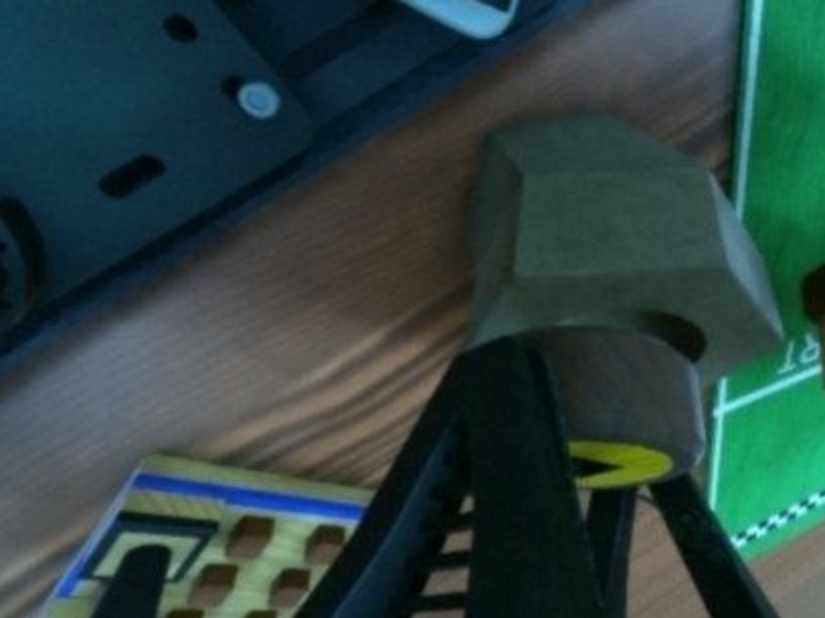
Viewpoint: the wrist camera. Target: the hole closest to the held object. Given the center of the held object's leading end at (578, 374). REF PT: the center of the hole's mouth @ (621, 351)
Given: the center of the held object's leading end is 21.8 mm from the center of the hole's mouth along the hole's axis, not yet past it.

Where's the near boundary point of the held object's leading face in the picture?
(571, 320)
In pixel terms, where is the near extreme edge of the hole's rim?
(624, 308)
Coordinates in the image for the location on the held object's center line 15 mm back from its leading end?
(578, 441)
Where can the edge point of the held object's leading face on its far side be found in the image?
(583, 410)
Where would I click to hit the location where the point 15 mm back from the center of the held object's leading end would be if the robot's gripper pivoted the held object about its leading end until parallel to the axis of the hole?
(578, 442)
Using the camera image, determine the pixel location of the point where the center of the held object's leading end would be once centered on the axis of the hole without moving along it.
(625, 420)
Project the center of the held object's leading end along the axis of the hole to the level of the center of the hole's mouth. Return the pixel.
(579, 293)
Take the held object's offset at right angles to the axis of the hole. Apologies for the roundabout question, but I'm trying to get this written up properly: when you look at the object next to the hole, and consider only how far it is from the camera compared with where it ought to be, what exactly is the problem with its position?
It's too close to the camera
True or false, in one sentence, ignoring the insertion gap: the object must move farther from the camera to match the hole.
True, it must move farther from the camera.
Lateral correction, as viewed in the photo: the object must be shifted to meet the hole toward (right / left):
Right
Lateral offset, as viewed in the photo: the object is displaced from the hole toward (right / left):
Left
